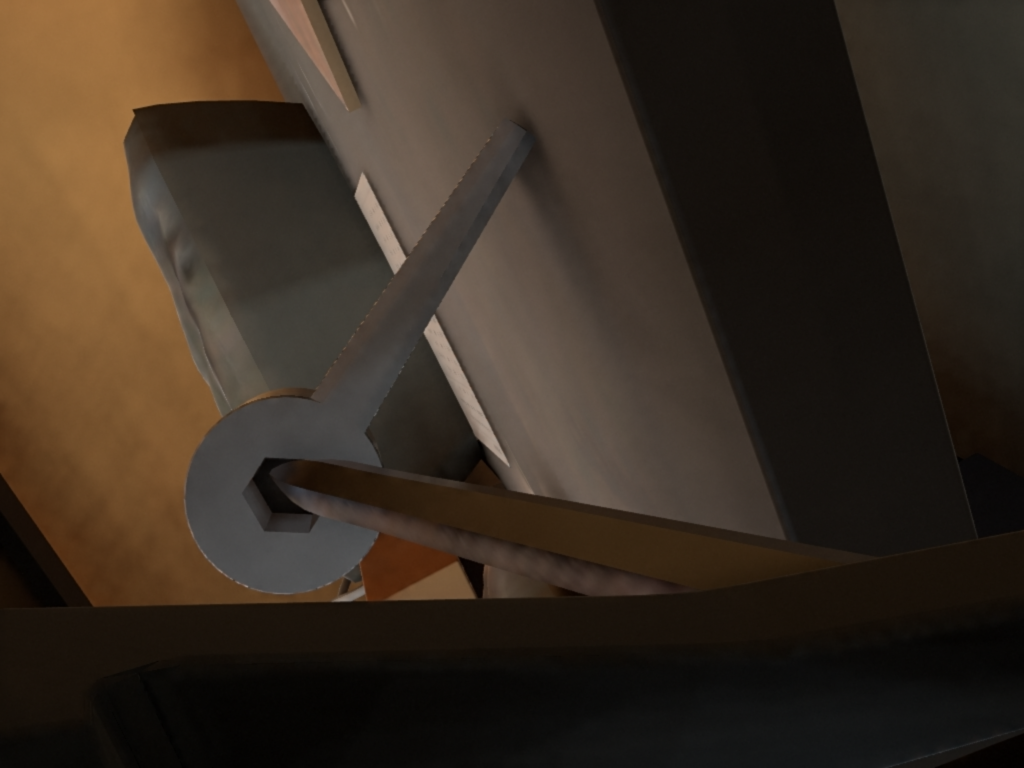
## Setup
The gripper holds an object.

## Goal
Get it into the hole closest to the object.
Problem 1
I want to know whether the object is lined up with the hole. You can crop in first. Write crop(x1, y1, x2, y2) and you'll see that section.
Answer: crop(150, 290, 420, 560)
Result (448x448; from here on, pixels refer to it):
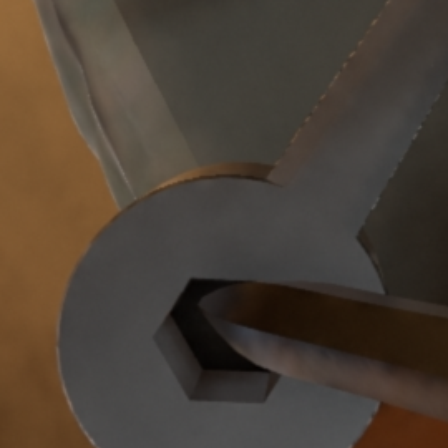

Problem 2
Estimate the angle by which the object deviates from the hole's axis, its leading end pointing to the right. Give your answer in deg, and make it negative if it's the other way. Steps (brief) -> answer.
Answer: Leading end at (206, 304)
30 mm back along its center line: (337, 335)
If it were straight, that would be at (181, 350)
The difference has a component of 155.2 px to the right
At about 12.85 px/mm, that's 155.2 / 12.85 = 12.1 mm
Its tail end leans asin(12.1 / 30) = 24° that way, so its leading end points to the left
Answer: -24

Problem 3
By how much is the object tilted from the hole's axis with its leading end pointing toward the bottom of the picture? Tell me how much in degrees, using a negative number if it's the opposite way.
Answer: 1

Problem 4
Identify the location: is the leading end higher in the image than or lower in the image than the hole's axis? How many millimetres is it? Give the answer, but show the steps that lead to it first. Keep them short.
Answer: Leading end at (206, 304), hole at (227, 341)
Gap along the axis ≈ 12.2 mm
Pushed straight in, it lands at (213, 290)
Its miss has a component of 50.9 px toward the top of the picture
Scale that way ≈ 9.88 px/mm
Offset = 50.9 / 9.88 = 5.2 mm
Answer: 5.2 mm higher
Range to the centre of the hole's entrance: 19.0 cm
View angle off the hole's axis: 8°
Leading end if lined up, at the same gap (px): (220, 358)
